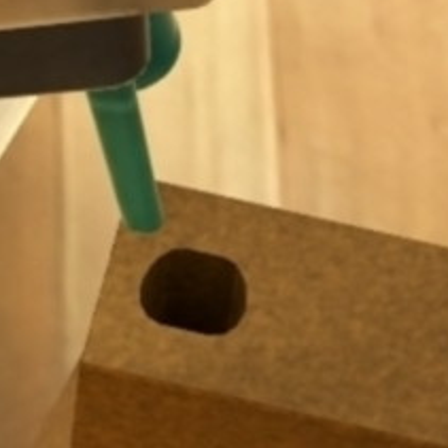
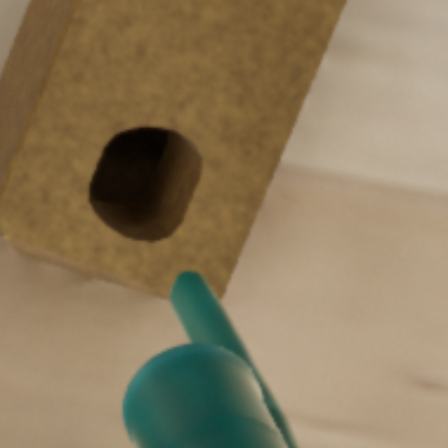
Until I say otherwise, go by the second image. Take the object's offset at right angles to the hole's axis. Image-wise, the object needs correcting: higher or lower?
Higher

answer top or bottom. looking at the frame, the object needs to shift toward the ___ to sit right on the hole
top

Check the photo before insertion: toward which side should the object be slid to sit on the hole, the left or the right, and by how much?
The left, 0.9 mm

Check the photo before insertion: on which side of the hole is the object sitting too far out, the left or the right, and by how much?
The right, 0.9 mm

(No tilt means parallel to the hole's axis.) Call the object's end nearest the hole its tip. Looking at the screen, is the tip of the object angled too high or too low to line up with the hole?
Too high

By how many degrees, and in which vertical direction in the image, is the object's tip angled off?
11° up
